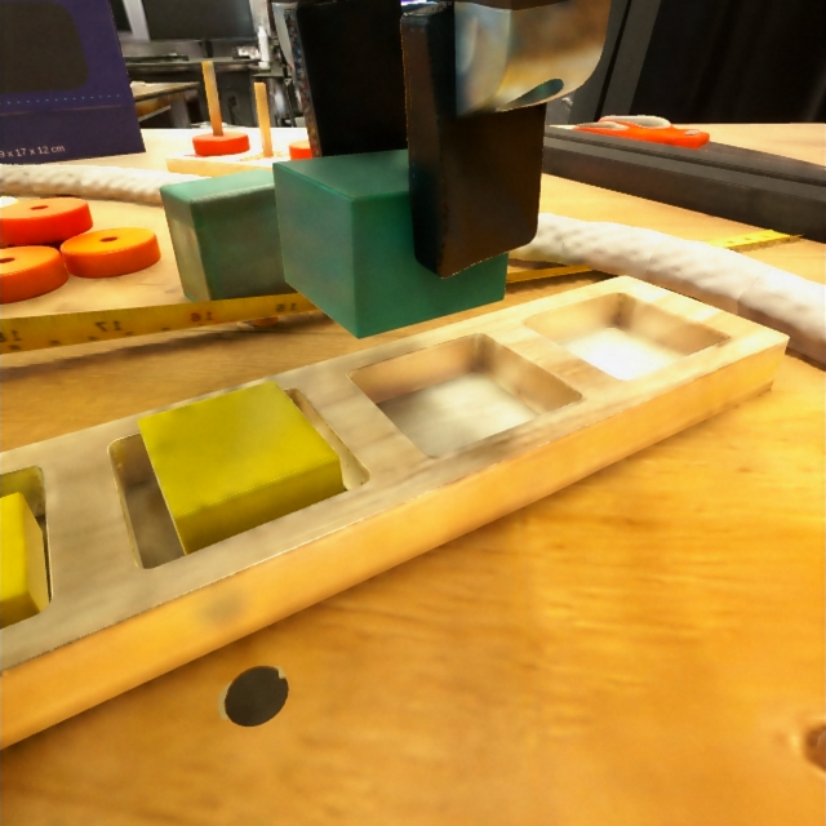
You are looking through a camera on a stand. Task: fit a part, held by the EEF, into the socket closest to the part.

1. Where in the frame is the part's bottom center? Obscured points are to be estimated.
(391, 291)
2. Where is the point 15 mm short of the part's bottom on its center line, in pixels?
(391, 217)
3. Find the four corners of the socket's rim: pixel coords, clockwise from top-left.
(342, 372), (481, 331), (588, 397), (429, 459)
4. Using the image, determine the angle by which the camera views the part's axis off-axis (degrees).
68
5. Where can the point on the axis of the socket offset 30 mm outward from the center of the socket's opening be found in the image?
(463, 250)
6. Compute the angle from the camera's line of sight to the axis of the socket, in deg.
59
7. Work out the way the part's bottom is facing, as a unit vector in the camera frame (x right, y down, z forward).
[-0.02, 0.83, 0.56]
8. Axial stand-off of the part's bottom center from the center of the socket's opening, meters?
0.0206 m
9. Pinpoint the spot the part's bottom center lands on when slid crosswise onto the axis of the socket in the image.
(462, 296)
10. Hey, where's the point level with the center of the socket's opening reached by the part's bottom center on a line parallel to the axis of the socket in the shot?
(395, 378)
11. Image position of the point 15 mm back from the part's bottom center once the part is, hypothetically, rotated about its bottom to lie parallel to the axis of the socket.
(388, 217)
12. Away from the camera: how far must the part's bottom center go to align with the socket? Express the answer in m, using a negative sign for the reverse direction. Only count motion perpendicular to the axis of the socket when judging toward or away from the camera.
-0.0030
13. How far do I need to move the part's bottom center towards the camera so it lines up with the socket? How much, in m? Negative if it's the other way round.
0.0030
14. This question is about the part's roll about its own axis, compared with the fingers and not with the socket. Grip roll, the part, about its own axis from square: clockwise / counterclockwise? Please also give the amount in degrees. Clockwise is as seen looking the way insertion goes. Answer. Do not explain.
1° counterclockwise
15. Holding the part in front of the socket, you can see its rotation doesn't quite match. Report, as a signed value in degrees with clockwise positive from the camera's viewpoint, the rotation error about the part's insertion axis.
-3 degrees
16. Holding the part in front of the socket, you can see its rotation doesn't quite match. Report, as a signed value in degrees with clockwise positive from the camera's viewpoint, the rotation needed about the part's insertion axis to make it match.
+3 degrees
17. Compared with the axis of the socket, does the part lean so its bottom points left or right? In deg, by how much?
2° left
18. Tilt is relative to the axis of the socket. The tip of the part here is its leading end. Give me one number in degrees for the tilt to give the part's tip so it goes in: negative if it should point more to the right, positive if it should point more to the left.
-2°
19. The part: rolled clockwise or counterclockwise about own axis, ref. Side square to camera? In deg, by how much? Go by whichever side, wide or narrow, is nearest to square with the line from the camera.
32° counterclockwise
